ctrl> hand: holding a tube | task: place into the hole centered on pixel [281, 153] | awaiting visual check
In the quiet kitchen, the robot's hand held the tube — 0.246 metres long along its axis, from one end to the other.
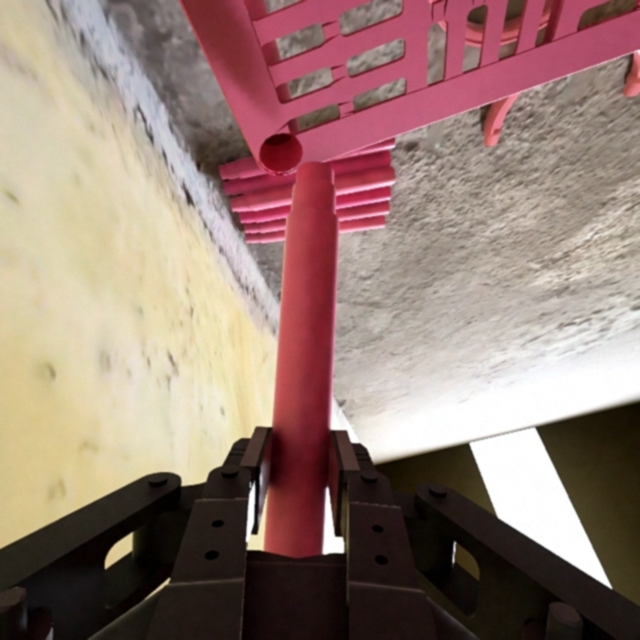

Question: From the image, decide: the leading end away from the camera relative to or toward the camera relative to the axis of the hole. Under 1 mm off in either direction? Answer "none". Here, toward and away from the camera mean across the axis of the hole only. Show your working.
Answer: Leading end at (315, 172), hole at (281, 153)
Gap along the axis ≈ 14.3 mm
Pushed straight in, it lands at (310, 154)
Its miss has a component of 8.3 px away from the camera
Scale that way ≈ 1.79 px/mm
Offset = 8.3 / 1.79 = 4.6 mm
=> Away
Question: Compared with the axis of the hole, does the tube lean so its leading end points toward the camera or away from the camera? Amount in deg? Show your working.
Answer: If it were straight, the tube would be seen about 40° from end-on
It's seen about 57° from end-on
Its tail end leans 57 - 40 = 17° away from the camera, so its leading end points toward the camera
=> 17° toward
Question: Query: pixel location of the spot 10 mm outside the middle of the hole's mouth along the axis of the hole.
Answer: (284, 166)
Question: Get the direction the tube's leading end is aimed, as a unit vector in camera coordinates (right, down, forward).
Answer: [0.05, -0.98, 0.20]
